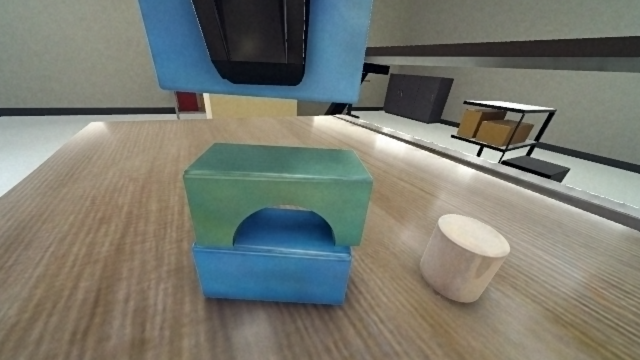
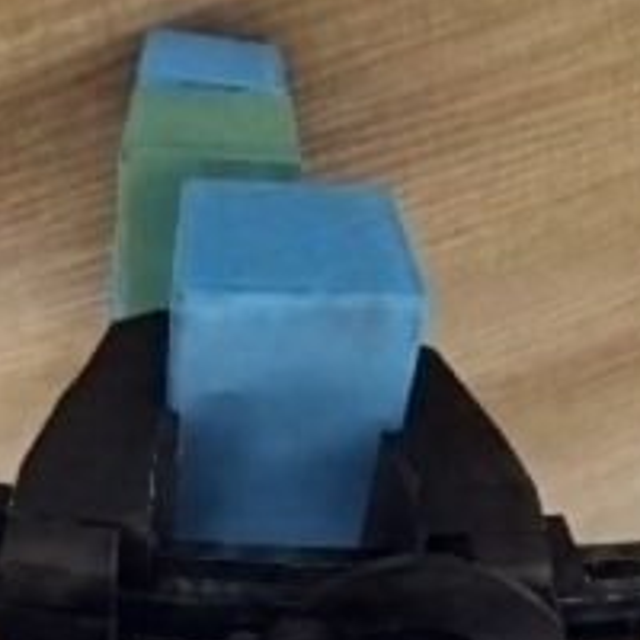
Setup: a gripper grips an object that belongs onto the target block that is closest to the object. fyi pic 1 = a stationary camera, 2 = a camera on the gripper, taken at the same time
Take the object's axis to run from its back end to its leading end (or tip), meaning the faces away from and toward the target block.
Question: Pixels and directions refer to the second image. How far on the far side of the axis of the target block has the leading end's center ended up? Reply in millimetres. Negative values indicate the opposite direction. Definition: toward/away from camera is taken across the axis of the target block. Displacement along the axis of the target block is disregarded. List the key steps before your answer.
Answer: The second image: leading end at (269, 357), target block at (200, 311)
The first image: leading end at (268, 93), target block at (284, 158)
Let g be the gap along the axis, d the offset away from the second image's camera, and s the offset to the right in the second image
s ≈ 11.5 mm
In the second image it looks 6.5 mm out along the axis: 0.57 g + 0.82 d - 0.05 s = 6.5
In the first image it looks 24.2 mm out along the axis: 0.93 g + 0.37 s = 24.2
Solving: g = 21.4 mm, d = -6.3 mm
=> -6.3

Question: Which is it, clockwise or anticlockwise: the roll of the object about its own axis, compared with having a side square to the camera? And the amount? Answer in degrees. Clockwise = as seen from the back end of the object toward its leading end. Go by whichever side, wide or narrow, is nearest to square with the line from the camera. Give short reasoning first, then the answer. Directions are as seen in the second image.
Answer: Across its leading end, its midline runs from (174, 351) to (362, 362)
Square to the camera, that would run from (174, 359) to (363, 354)
So it's rolled about 6° clockwise
=> Clockwise, 6°

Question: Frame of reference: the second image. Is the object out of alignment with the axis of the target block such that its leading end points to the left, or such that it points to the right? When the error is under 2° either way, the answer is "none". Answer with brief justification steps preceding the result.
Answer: Leading end at (269, 357)
20 mm back along its center line: (271, 444)
If it were straight, that would be at (271, 444)
The difference has a component of 0.6 px to the left
At about 7.31 px/mm, that's 0.6 / 7.31 = 0.1 mm
Its back end leans asin(0.1 / 20) = 0° that way
=> none

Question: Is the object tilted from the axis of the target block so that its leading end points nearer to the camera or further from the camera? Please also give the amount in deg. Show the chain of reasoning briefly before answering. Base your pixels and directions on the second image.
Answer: If it were straight, the object would be seen about 37° from end-on
It's seen about 37° from end-on
Its back end leans 37 - 37 = 0°
=> 0°
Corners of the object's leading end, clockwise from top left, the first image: (156, 90), (198, 83), (342, 94), (357, 104)
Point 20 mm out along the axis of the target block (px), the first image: (285, 102)
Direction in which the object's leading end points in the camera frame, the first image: [-0.08, 0.88, 0.46]
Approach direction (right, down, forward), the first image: [-0.08, 0.88, 0.46]
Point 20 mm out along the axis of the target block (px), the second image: (194, 381)
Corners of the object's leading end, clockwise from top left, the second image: (183, 171), (392, 186), (336, 500), (167, 491)
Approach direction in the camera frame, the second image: [0.02, -0.37, 0.93]
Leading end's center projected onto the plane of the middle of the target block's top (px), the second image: (266, 283)
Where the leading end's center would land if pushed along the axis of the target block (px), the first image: (270, 147)

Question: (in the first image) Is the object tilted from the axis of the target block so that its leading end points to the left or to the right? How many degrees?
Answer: 0°

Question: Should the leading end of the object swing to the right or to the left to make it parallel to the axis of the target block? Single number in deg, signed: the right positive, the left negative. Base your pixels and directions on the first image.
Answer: 0
